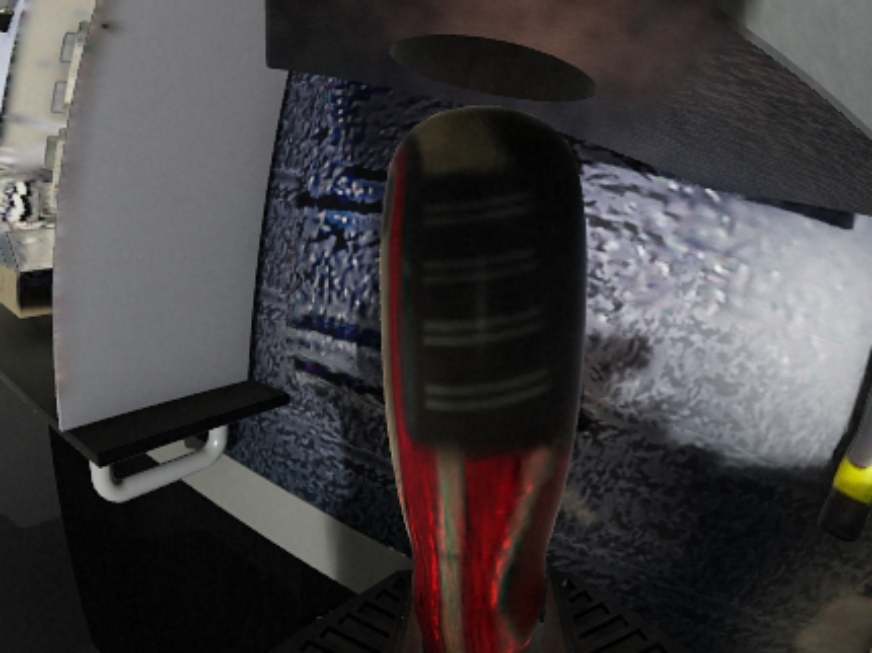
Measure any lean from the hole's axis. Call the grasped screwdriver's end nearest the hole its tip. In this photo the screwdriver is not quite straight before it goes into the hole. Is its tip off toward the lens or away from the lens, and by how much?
Away from the lens, 7°
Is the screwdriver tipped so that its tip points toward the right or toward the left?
Its tip points toward the left.
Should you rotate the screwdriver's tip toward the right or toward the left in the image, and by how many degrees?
Toward the right, 11°
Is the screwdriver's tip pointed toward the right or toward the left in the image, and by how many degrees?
Toward the left, 11°
